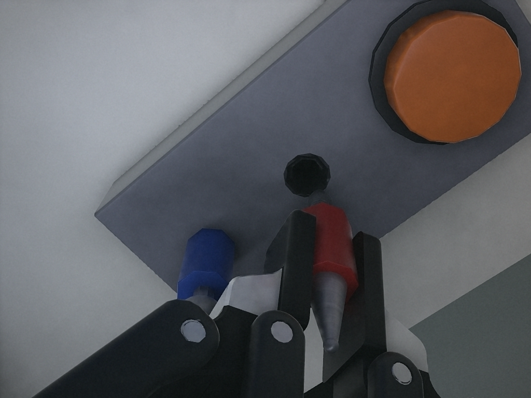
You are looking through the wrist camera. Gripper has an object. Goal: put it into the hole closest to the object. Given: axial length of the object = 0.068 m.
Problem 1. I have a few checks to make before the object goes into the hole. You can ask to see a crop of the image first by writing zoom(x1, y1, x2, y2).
zoom(240, 120, 370, 250)
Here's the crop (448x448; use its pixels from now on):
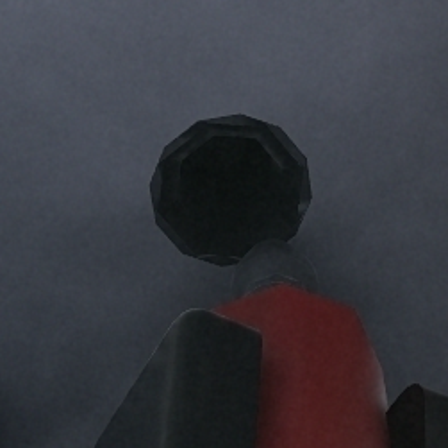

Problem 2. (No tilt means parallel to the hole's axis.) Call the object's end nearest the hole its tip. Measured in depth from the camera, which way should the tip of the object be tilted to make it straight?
Away from the camera

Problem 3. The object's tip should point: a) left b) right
a

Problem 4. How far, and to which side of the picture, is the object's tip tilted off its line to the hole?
5° to the right

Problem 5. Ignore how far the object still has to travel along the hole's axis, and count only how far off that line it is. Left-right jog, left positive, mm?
2.4 mm

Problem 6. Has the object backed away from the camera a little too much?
Yes

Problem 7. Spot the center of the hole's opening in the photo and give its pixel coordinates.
[230, 191]

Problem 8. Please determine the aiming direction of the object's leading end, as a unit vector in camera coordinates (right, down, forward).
[0.04, -0.52, 0.86]

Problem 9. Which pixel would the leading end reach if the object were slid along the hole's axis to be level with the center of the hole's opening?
[269, 247]

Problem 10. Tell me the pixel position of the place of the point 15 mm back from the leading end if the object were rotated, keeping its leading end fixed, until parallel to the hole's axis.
[289, 328]

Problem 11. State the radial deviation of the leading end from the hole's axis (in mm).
7.0 mm
